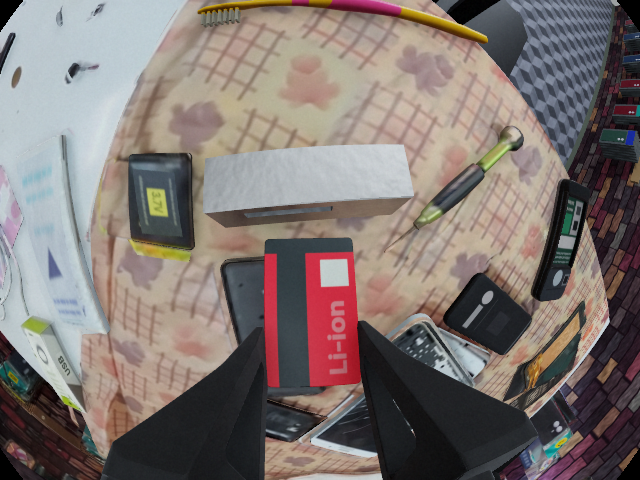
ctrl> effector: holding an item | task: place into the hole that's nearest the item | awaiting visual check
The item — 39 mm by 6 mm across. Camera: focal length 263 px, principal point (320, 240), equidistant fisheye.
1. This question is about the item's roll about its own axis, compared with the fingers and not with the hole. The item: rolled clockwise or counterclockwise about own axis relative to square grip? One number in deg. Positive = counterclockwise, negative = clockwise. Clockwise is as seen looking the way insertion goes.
-1

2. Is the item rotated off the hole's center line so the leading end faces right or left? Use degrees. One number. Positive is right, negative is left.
3

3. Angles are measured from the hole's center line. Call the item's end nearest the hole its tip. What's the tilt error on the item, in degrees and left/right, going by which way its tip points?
3° right

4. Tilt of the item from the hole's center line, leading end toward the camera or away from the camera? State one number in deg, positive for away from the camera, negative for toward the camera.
10

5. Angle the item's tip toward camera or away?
toward
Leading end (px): (308, 240)
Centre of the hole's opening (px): (288, 211)
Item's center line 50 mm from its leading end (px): (312, 353)
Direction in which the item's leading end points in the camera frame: [-0.04, -0.95, 0.32]
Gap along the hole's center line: 14 mm
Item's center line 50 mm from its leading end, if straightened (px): (318, 349)
